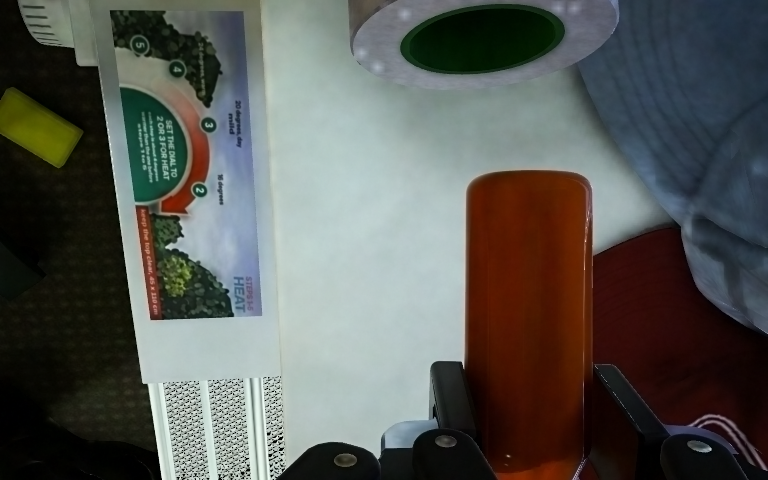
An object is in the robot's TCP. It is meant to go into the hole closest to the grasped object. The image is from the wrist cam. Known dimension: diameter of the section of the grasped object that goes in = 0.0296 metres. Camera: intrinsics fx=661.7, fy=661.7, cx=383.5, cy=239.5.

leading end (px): (528, 174)
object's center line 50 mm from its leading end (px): (527, 384)
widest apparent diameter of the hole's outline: 148 px
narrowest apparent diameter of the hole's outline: 61 px
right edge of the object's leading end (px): (587, 173)
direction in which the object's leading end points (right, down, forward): [0.01, -1.00, 0.00]
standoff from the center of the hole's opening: 32.5 mm
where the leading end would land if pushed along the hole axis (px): (517, 44)
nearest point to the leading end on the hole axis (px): (490, 174)
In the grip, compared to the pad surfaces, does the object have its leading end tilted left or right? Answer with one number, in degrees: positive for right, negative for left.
-1
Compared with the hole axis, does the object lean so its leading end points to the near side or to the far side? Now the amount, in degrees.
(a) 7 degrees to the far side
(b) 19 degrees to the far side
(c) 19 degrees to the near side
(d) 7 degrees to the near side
d
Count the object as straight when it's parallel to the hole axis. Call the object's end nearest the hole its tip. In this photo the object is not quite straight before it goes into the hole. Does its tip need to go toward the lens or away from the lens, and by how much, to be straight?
Away from the lens, 7°
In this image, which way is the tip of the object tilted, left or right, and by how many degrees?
Right, 5 degrees
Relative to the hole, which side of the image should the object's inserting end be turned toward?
Left
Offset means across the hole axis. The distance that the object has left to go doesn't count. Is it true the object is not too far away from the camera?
No
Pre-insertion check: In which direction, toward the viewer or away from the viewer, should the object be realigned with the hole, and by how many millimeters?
Toward the viewer, 3.5 mm
